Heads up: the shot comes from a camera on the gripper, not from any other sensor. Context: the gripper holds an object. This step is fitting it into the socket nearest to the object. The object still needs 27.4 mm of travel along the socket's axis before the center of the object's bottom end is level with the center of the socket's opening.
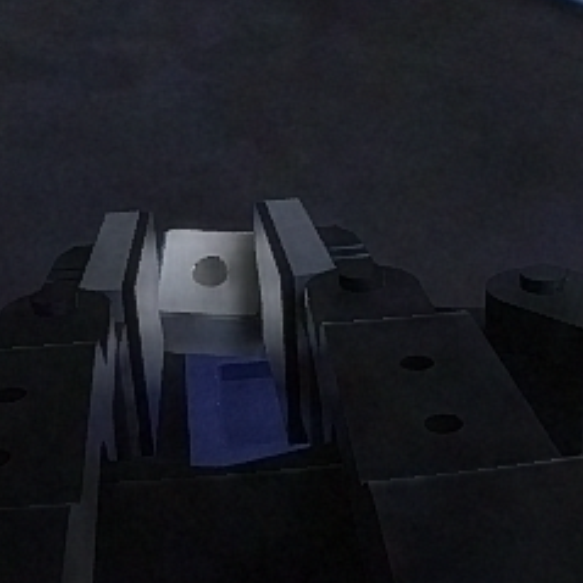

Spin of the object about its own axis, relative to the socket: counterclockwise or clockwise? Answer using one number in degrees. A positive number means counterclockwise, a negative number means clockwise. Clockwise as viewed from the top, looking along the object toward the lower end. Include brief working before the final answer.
Across its lower end, its midline runs from (165, 310) to (265, 315)
Matched to the socket, that would run from (165, 317) to (265, 308)
So it's rolled about 9° clockwise
Answer: -9

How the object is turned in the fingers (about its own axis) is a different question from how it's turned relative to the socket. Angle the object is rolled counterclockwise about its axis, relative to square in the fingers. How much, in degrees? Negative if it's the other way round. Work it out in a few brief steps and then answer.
Across its lower end, its midline runs from (165, 310) to (265, 315)
Square in the fingers, that would run from (165, 317) to (265, 308)
So it's rolled about 9° clockwise
Answer: -9

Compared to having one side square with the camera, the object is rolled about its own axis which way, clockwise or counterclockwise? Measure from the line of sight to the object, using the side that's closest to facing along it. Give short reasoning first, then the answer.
Across its lower end, its midline runs from (165, 310) to (265, 315)
Square to the camera, that would run from (165, 318) to (265, 307)
So it's rolled about 10° clockwise
Answer: clockwise

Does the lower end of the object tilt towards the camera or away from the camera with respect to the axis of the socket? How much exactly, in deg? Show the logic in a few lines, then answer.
Lower end at (215, 313)
10 mm back along its center line: (211, 278)
If it were straight, that would be at (212, 279)
The difference has a component of 1.1 px away from the camera
At about 5.33 px/mm, that's 1.1 / 5.33 = 0.2 mm
Its top leans asin(0.2 / 10) = 1° that way, so its lower end points towards the camera
Answer: 1° towards

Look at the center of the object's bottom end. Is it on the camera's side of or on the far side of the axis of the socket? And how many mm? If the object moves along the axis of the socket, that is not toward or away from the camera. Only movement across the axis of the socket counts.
3.3 mm to the far side

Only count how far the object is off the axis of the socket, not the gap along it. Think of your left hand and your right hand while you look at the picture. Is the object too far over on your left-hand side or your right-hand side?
It's too far over on the left-hand side.

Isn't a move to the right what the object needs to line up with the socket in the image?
Yes

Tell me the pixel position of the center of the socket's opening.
(264, 401)

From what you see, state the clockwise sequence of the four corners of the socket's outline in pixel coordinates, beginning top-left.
(215, 364), (304, 357), (315, 438), (221, 446)

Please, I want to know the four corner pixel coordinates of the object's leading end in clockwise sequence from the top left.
(171, 269), (268, 274), (261, 359), (158, 353)

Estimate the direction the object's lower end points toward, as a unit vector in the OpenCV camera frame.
[0.04, 0.66, 0.75]

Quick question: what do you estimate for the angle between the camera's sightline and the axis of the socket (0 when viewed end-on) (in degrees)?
26

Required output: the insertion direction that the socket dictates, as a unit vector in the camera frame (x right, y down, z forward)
[0.03, 0.64, 0.76]

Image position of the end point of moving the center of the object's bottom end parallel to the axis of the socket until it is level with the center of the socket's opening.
(220, 387)
